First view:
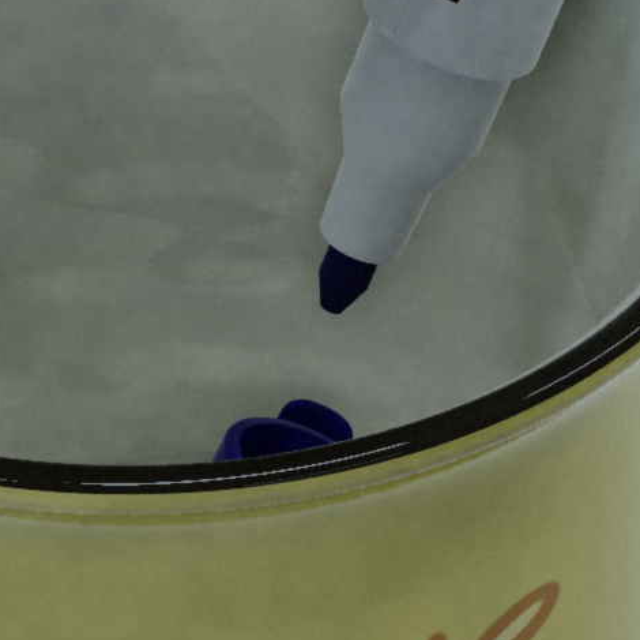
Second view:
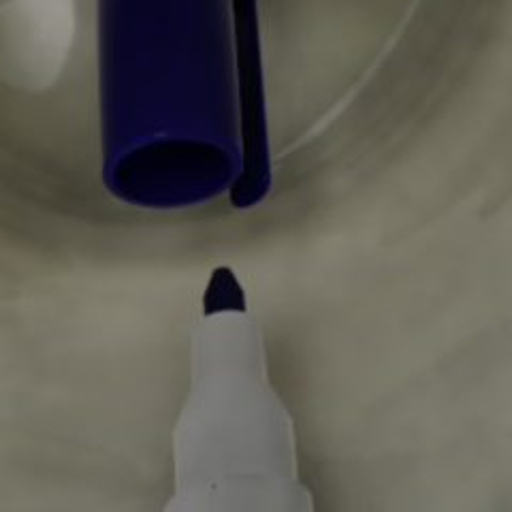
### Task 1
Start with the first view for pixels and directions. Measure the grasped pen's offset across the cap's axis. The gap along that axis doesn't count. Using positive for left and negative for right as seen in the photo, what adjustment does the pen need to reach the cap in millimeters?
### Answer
-5 mm
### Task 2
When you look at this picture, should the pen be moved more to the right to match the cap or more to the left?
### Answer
right
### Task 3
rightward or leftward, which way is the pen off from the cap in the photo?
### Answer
leftward
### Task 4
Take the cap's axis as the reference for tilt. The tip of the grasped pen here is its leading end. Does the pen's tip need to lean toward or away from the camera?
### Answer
It needs to lean toward the camera.
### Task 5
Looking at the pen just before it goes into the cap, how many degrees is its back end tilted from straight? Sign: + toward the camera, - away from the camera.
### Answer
+4°
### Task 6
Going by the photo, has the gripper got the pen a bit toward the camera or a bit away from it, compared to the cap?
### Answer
A bit away from the camera, 2 mm.
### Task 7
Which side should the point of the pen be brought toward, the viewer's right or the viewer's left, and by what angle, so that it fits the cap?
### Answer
The viewer's left, 5°
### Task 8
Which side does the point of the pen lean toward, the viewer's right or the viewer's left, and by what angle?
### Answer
The viewer's right, 5°
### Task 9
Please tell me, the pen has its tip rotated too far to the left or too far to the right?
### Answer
Too far to the right.
